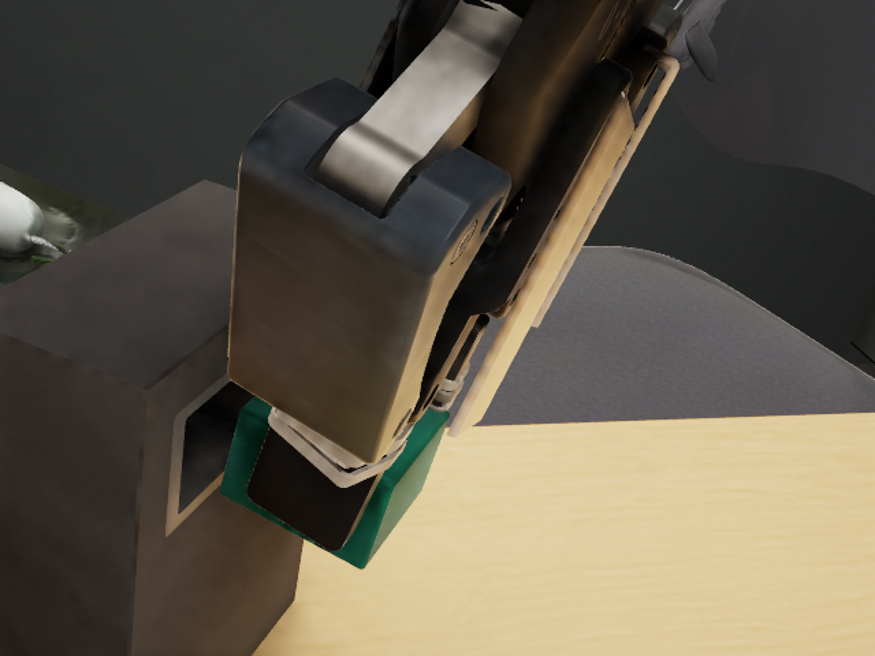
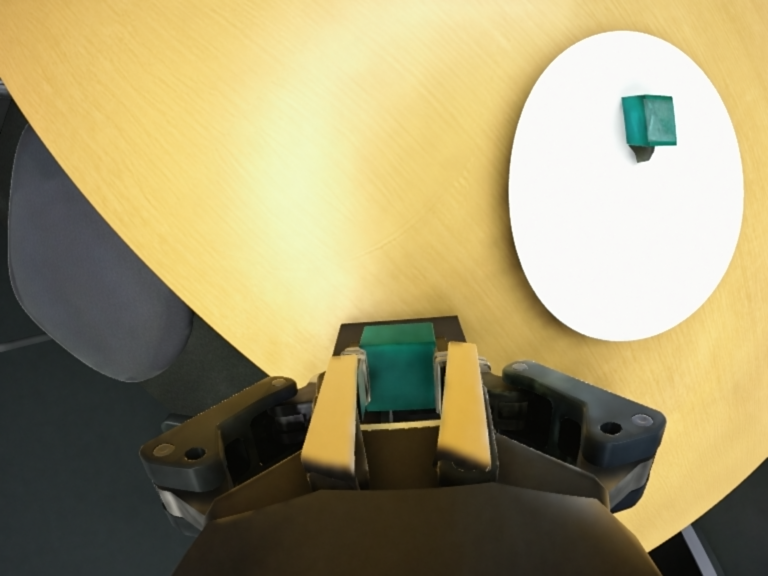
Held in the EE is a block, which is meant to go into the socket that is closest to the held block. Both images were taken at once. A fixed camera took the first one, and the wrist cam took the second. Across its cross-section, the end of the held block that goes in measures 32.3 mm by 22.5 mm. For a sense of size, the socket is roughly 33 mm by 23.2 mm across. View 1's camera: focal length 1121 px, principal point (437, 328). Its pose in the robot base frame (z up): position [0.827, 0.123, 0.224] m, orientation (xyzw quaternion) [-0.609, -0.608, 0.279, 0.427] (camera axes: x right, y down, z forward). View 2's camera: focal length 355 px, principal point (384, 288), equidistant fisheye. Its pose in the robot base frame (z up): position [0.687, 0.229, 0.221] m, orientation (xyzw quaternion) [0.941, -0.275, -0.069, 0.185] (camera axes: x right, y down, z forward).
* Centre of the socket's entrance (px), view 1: (226, 427)
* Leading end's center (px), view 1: (267, 416)
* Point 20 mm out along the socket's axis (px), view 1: (314, 462)
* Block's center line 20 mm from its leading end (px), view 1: (350, 458)
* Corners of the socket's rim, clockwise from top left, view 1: (185, 418), (272, 345), (260, 435), (177, 516)
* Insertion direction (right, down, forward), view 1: [-0.92, -0.32, 0.24]
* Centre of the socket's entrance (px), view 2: (423, 403)
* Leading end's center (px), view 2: (402, 397)
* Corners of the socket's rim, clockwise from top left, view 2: (390, 390), (454, 386), (461, 416), (389, 422)
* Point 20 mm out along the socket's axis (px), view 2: (422, 370)
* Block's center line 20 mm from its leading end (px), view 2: (399, 361)
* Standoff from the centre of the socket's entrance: 3.9 mm
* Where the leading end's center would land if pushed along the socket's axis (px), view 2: (402, 403)
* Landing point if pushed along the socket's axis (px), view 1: (251, 409)
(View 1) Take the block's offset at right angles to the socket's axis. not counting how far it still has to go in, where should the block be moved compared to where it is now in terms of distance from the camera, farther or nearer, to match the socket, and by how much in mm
nearer, 8.8 mm
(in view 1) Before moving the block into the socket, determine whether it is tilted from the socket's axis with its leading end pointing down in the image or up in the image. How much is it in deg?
5° up
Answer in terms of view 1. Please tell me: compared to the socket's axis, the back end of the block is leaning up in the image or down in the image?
Down
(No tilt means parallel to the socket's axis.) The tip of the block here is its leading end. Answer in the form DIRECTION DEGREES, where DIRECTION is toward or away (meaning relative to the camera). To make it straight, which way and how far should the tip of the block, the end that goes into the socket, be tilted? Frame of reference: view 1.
away 4
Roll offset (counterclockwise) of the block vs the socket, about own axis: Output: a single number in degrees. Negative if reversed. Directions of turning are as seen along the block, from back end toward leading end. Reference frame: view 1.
-2
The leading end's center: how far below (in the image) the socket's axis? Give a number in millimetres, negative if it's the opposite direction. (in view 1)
-5.3
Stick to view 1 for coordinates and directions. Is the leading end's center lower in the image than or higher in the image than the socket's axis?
Higher
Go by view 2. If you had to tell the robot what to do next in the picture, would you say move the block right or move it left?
I'd say move it right.
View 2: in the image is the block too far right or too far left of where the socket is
too far left
